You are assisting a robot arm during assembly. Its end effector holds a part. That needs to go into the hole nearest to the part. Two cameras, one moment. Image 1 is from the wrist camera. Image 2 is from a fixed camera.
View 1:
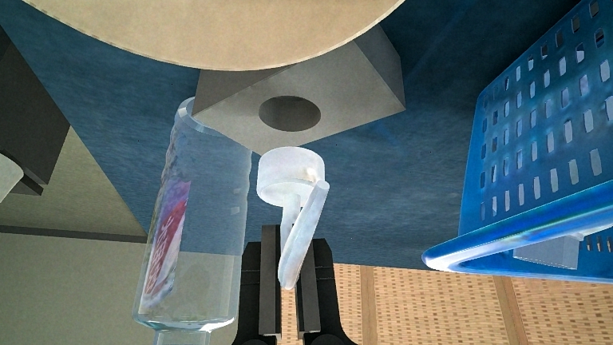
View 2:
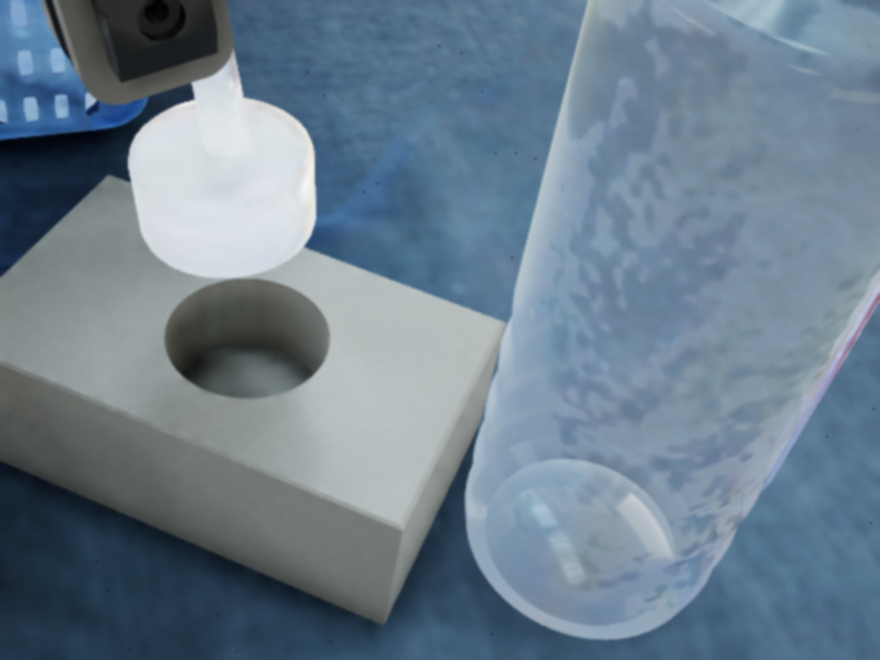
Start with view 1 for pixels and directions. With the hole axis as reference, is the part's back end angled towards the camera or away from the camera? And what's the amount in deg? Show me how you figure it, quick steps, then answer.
If it were straight, the part would be seen about 64° from end-on
It's seen about 60° from end-on
Its back end leans 64 - 60 = 4° towards the camera, so its leading end points away from the camera
Answer: 4 degrees towards

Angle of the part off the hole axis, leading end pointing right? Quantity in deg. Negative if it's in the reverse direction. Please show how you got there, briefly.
Leading end at (291, 162)
50 mm back along its center line: (289, 269)
If it were straight, that would be at (285, 271)
The difference has a component of 3.3 px right
At about 2.46 px/mm, that's 3.3 / 2.46 = 1.3 mm
Its back end leans asin(1.3 / 50) = 1° that way, so its leading end points left
Answer: -1

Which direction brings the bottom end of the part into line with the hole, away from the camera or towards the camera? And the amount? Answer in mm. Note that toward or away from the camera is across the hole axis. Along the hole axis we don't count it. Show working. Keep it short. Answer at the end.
View 1: leading end at (291, 162), hole at (289, 115)
View 2: leading end at (229, 223), hole at (248, 335)
Let g be the gap along the axis, d the offset away from view 1's camera, and s the offset to the right in view 1
s ≈ 2.3 mm
In view 1 it looks 22.0 mm out along the axis: 0.83 g + 0.56 d = 22.0
In view 2 it looks -3.4 mm across the axis (right is positive): 0.93 d - 0.37 s = -3.4
Solving: g = 28.4 mm, d = -2.7 mm
Answer: 2.7 mm away
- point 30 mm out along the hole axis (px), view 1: (286, 167)
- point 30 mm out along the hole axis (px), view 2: (249, 221)
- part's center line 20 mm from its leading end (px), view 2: (218, 132)
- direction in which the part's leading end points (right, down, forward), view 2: [-0.05, 0.68, 0.73]
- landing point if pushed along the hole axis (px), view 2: (231, 331)
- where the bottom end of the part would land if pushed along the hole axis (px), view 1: (294, 112)

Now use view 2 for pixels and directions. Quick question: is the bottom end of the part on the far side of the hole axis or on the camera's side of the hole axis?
far side

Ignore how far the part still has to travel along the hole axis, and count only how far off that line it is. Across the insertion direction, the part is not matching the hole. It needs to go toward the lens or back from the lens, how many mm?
Toward the lens, 1.2 mm.
